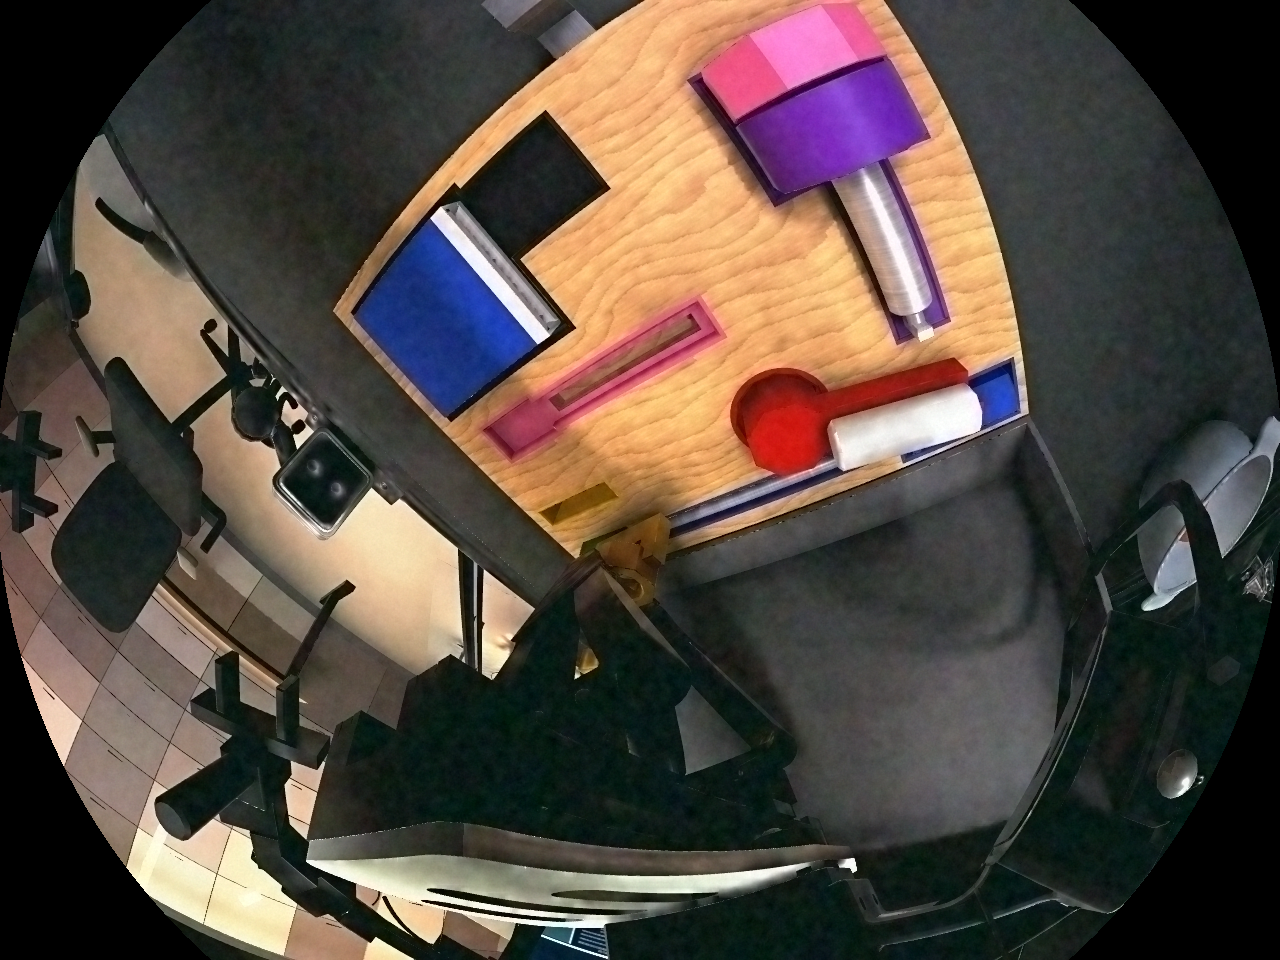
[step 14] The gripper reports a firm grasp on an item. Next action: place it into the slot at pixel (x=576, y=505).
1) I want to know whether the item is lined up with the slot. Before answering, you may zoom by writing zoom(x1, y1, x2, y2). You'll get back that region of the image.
zoom(530, 340, 830, 640)
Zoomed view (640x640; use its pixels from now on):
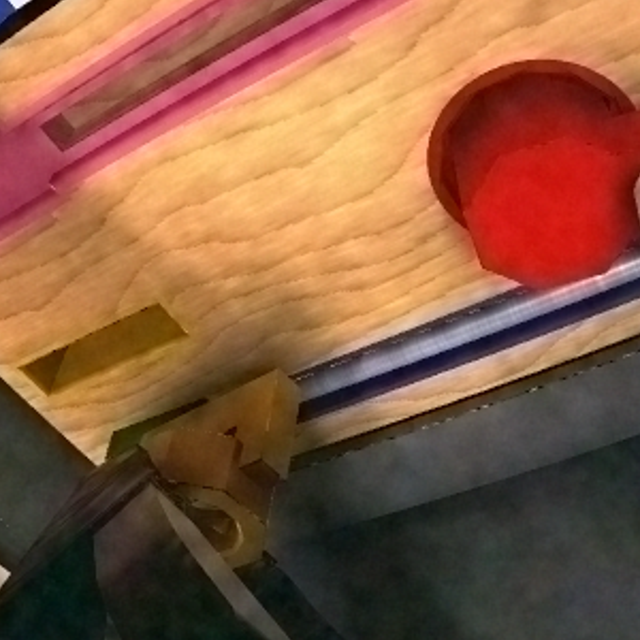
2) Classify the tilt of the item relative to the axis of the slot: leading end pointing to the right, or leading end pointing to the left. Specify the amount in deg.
1 degree right
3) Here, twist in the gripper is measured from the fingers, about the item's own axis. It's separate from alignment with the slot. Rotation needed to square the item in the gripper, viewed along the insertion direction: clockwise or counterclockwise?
Clockwise
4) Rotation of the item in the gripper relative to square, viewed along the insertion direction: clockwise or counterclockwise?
Counterclockwise
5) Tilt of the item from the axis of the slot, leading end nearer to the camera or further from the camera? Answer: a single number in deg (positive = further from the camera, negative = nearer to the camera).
0
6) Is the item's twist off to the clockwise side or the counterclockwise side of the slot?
counterclockwise
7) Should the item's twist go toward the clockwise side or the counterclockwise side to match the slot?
clockwise
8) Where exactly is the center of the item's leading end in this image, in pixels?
(218, 413)
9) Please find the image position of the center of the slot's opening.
(100, 353)
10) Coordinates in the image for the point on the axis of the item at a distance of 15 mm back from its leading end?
(203, 472)
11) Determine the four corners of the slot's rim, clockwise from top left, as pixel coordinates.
(19, 367), (158, 304), (188, 337), (49, 395)
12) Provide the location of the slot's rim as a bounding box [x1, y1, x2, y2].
[19, 304, 188, 395]
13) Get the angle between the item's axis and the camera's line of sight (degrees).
49
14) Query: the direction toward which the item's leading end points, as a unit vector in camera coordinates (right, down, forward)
[0.17, -0.64, 0.75]
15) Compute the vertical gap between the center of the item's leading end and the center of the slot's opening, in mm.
10
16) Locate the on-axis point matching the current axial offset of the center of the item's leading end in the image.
(87, 388)
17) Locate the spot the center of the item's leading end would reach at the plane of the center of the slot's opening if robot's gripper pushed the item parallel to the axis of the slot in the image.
(226, 376)
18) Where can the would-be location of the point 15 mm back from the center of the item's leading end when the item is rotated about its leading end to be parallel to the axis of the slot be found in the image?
(205, 473)
